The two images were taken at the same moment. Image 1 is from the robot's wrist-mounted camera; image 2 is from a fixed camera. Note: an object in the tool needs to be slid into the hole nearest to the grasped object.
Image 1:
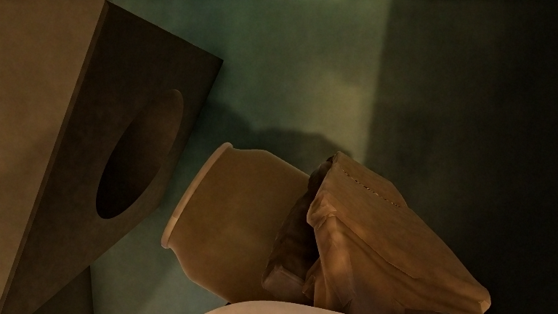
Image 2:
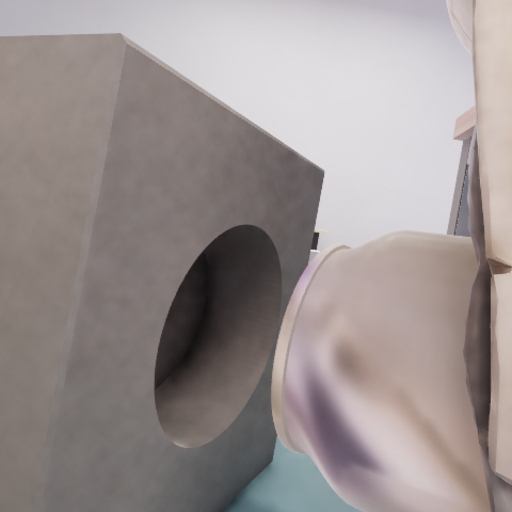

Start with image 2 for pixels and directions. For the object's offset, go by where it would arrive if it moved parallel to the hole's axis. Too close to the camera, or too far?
Too close.
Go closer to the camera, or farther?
Farther.
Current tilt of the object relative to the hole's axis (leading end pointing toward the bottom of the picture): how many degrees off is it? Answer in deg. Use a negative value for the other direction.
+1
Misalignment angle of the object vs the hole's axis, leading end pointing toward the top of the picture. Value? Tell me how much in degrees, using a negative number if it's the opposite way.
-1
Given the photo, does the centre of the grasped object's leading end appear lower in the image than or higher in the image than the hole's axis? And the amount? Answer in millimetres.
4.0 mm higher
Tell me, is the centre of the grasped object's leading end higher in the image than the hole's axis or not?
yes
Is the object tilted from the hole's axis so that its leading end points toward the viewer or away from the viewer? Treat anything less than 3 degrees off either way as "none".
away
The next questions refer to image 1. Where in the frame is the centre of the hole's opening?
(146, 153)
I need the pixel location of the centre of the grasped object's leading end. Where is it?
(196, 192)
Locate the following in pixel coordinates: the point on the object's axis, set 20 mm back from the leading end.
(234, 213)
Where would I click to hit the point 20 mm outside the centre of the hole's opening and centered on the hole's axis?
(185, 172)
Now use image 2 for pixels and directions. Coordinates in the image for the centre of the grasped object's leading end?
(321, 342)
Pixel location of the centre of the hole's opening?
(232, 332)
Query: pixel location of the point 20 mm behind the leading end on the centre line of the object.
(394, 361)
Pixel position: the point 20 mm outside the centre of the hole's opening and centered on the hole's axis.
(291, 349)
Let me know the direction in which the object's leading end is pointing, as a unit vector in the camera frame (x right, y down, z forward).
[-0.89, -0.12, 0.44]
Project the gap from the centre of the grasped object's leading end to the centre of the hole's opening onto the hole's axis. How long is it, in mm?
29.5 mm
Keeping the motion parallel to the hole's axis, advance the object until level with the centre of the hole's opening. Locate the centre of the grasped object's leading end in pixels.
(228, 317)
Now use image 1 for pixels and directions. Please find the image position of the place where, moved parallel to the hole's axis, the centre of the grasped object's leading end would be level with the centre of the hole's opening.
(138, 163)
